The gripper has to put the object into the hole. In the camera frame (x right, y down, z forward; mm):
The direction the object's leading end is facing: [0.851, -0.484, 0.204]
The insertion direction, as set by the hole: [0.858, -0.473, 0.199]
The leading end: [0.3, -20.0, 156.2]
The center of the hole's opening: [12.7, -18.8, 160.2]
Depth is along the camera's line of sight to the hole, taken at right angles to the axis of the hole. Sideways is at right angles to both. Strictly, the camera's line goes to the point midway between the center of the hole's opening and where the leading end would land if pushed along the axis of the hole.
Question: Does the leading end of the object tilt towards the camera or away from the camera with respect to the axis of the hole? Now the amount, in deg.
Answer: Away, 0.4°
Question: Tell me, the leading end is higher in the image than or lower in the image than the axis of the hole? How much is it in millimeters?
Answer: Higher, 7 mm
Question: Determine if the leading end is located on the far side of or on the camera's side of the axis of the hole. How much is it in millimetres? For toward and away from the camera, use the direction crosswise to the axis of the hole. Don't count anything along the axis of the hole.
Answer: Camera's side, 1 mm
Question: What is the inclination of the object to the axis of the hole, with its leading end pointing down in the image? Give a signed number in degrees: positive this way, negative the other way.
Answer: -0.7
